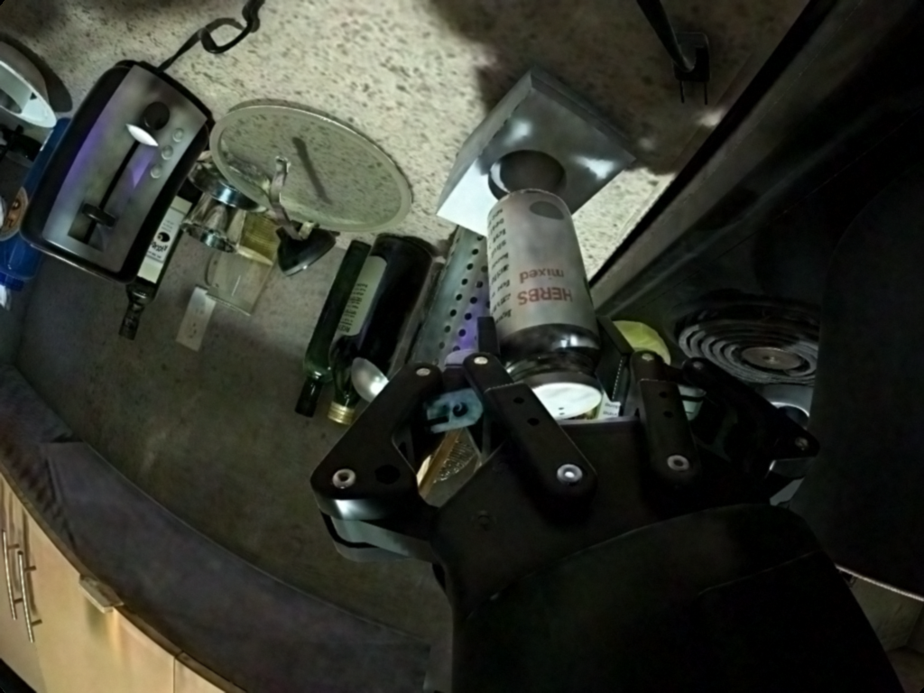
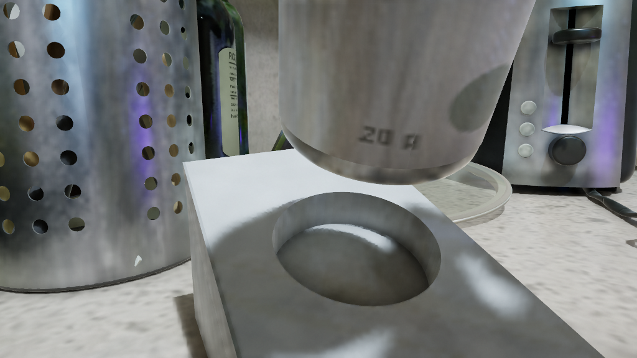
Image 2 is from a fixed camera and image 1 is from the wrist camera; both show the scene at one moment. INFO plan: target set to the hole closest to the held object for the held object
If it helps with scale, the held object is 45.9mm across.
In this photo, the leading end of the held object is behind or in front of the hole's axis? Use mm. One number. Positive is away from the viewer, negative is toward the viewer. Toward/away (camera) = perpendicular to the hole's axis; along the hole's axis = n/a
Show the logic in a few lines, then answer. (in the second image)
The second image: leading end at x=375, y=133, hole at x=356, y=238
The first image: leading end at x=528, y=218, hole at x=527, y=181
Let g be the gap along the axis, d the offset away from the second image's camera, and s the offset to the right in the second image
s ≈ 0.1 mm
In the second image it looks 25.2 mm out along the axis: 0.77 g + 0.64 d = 25.2
In the first image it looks -0.1 mm across the axis (right is positive): -0.95 d - 0.31 s = -0.1
Solving: g = 32.7 mm, d = 0.1 mm
=> 0.1
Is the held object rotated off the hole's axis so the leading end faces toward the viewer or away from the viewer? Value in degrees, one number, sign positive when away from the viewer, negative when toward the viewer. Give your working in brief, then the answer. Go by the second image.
If it were straight, the held object would be seen about 66° from end-on
It's seen about 61° from end-on
Its tail end leans 66 - 61 = 5° toward the viewer, so its leading end points away from the viewer
=> 5
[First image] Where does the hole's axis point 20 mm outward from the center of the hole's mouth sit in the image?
x=528, y=203
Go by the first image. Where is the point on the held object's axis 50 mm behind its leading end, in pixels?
x=539, y=291
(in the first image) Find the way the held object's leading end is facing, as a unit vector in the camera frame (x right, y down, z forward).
[0.00, -0.87, 0.50]
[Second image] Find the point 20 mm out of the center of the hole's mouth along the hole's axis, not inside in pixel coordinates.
x=367, y=178
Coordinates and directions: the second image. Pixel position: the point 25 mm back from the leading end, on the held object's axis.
x=395, y=23
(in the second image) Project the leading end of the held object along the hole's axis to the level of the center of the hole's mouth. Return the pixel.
x=356, y=238
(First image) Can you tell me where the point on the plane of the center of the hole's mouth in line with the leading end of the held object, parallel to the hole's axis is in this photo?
x=527, y=181
